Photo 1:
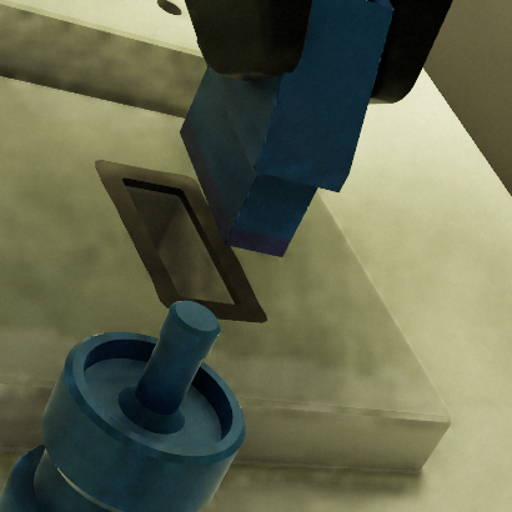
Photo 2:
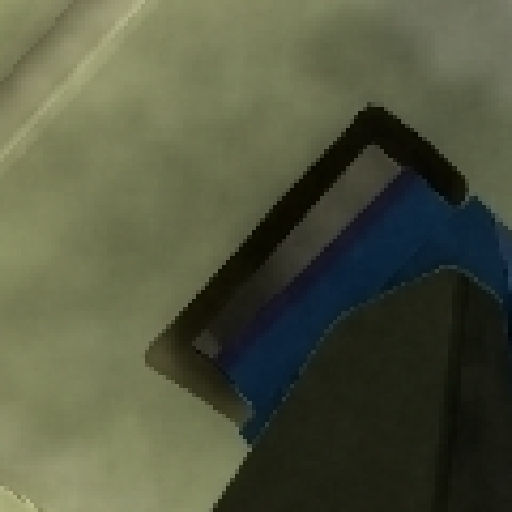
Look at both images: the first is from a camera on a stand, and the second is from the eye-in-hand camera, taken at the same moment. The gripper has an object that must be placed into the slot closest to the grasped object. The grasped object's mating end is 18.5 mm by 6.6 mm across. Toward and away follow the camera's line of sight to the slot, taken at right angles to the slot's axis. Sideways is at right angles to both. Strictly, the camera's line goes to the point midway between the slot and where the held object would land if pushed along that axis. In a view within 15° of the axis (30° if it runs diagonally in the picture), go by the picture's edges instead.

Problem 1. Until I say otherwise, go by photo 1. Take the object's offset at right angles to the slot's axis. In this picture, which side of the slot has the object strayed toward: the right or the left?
It has strayed toward the right.

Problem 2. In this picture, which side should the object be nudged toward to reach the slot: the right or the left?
It should be nudged toward the left.

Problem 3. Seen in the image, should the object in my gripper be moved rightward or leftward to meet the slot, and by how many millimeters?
Leftward, 3 mm

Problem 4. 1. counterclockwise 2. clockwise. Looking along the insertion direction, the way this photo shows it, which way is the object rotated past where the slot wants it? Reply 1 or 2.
2

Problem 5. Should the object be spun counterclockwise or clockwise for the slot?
Counterclockwise

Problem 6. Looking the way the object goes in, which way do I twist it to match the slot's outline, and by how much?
Counterclockwise, 5°

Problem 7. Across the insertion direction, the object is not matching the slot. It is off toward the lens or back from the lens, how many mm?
Back from the lens, 1 mm.
